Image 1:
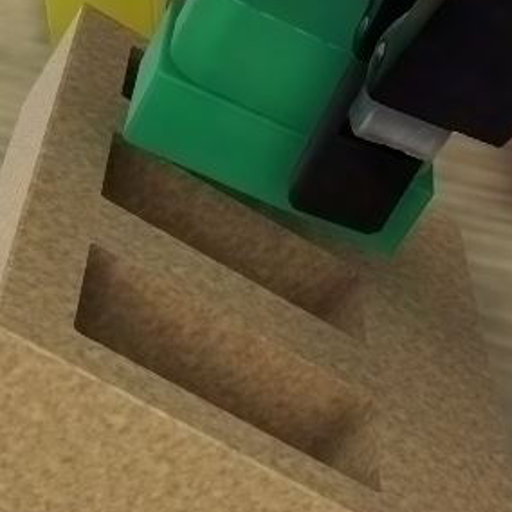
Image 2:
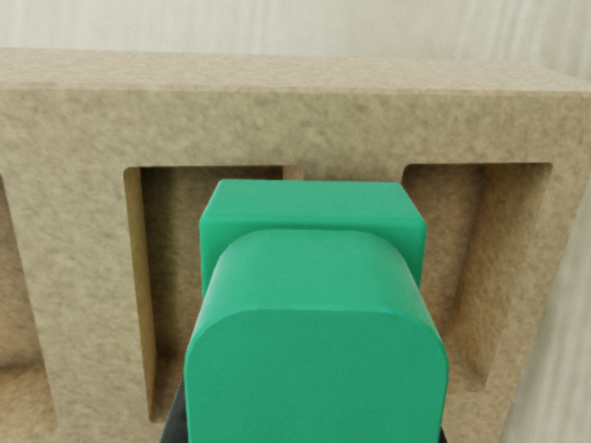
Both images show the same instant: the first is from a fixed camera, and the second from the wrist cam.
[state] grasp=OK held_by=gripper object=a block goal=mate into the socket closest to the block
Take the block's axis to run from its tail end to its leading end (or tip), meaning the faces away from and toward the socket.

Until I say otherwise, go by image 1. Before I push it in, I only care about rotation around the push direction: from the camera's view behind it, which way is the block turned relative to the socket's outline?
Counterclockwise
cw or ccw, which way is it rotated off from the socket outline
ccw
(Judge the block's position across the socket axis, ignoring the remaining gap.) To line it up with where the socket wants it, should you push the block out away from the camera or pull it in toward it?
Pull in
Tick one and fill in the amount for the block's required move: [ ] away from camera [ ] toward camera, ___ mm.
Toward camera, 15 mm
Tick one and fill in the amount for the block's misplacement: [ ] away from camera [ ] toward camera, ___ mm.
Away from camera, 15 mm
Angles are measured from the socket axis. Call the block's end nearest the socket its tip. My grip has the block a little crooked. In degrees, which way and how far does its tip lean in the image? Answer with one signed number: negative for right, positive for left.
-3.3°
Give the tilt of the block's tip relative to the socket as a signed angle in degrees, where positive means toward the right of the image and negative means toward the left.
+3.3°
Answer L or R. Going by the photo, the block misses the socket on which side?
L
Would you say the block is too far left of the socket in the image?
Yes
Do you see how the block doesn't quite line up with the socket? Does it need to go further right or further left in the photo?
It needs to go further right.
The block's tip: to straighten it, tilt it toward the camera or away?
Toward, by 11.7°.
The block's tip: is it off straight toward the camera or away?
Away, by 11.7°.
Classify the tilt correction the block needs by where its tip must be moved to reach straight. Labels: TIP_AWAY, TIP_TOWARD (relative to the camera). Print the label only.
TIP_TOWARD
